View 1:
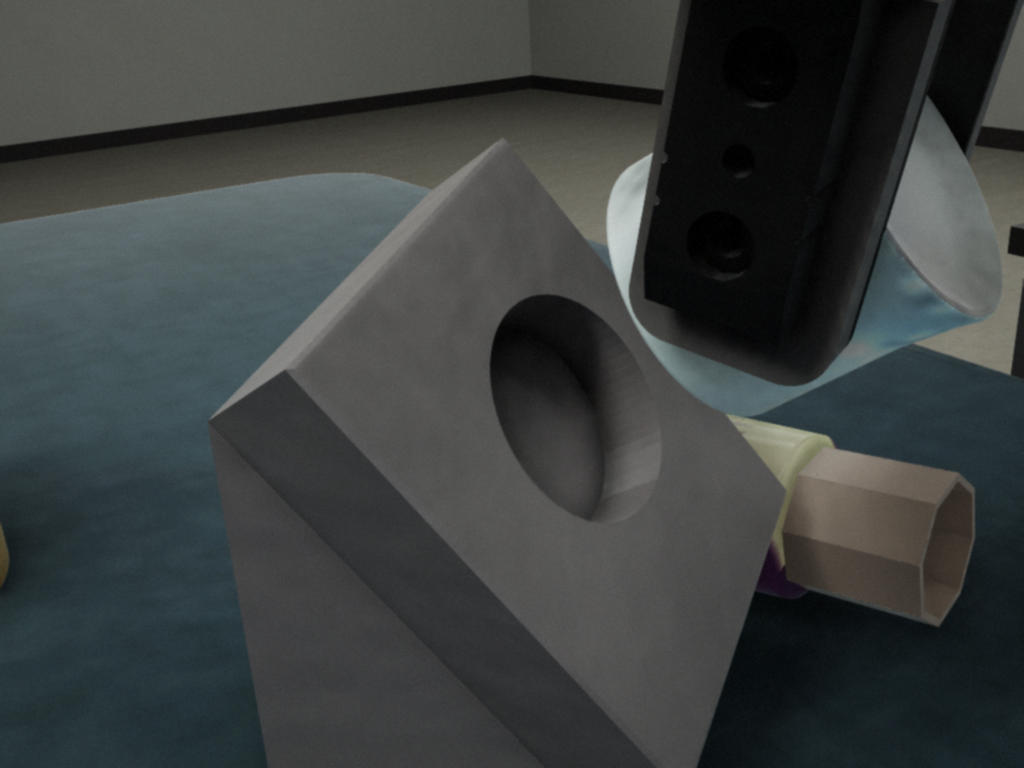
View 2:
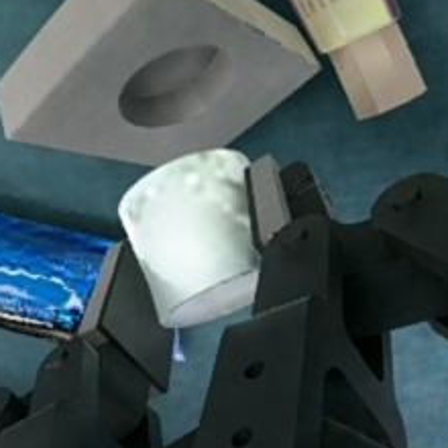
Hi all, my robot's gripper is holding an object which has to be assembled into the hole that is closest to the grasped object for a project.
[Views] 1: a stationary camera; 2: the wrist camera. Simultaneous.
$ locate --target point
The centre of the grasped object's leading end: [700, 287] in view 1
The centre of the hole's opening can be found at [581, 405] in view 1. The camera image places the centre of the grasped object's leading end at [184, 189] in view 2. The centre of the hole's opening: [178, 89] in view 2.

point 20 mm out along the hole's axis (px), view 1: [685, 357]
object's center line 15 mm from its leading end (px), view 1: [802, 233]
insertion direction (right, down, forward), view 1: [-0.67, 0.34, 0.66]
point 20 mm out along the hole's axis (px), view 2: [204, 146]
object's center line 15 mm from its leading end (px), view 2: [207, 242]
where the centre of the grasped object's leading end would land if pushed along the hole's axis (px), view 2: [143, 91]
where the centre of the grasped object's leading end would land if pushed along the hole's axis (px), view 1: [528, 376]

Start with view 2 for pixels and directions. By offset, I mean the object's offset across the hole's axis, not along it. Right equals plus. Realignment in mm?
9.1 mm

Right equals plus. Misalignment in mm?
-9.1 mm

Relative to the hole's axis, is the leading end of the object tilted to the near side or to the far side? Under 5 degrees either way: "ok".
ok

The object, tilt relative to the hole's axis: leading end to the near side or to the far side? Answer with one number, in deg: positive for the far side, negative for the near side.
+1

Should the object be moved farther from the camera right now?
Yes

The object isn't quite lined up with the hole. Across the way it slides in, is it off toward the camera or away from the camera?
toward

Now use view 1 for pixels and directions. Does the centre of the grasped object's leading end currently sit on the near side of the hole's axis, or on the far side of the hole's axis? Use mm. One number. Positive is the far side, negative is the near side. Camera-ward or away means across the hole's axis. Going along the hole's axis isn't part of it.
-8.0

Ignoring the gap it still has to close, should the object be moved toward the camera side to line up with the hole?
No
